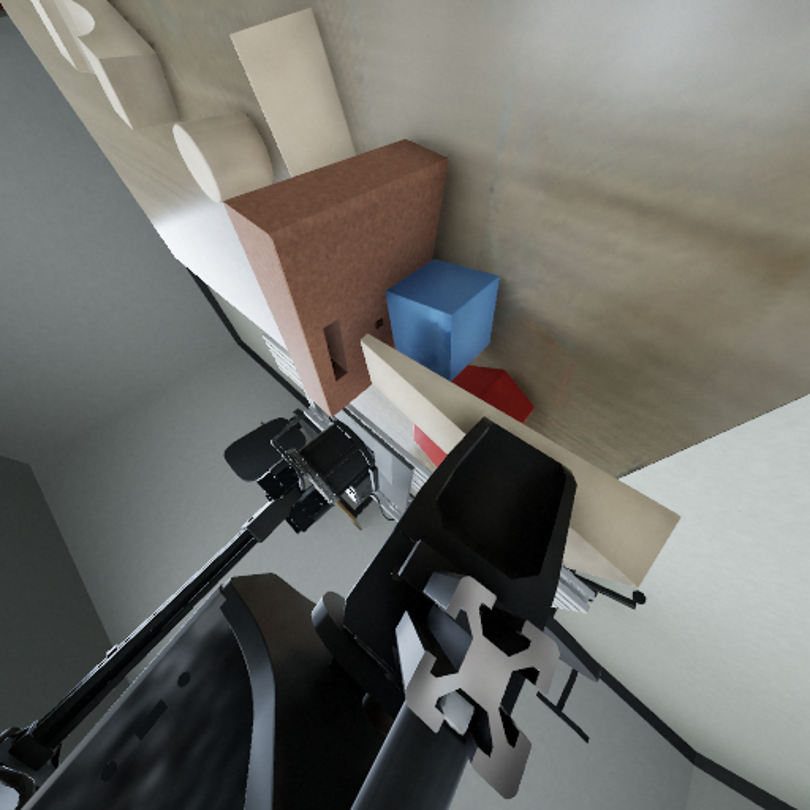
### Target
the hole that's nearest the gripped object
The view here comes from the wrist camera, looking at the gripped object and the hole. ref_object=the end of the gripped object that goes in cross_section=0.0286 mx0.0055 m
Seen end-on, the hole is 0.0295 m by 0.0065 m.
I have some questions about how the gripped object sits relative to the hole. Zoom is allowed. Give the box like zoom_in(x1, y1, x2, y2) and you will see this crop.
zoom_in(310, 280, 760, 730)
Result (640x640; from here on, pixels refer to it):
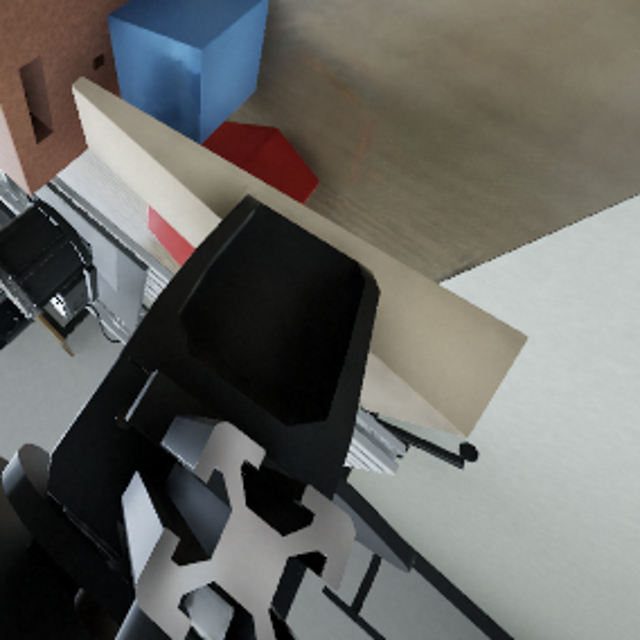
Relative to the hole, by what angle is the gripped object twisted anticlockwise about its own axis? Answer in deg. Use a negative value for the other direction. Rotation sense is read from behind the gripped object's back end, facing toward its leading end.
8
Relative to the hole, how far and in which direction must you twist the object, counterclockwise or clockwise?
Twist it 8° clockwise.
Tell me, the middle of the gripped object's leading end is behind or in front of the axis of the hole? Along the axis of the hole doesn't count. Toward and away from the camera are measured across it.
behind
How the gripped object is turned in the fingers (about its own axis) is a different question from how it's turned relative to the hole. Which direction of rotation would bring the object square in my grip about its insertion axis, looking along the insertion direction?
Clockwise
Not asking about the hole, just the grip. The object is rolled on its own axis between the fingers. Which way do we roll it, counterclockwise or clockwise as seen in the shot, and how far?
Clockwise, 8°
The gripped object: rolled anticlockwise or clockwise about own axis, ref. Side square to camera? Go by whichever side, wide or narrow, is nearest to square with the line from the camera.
clockwise
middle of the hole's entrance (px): [38, 104]
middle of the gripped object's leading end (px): [84, 115]
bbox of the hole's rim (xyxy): [18, 54, 54, 144]
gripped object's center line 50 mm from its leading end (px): [250, 241]
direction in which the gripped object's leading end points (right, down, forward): [-0.76, -0.60, 0.27]
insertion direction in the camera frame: [-0.74, -0.61, 0.28]
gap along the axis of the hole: 11 mm
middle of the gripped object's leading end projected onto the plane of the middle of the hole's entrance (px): [54, 91]
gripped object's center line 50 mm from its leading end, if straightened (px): [247, 244]
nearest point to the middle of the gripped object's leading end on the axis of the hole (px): [69, 130]
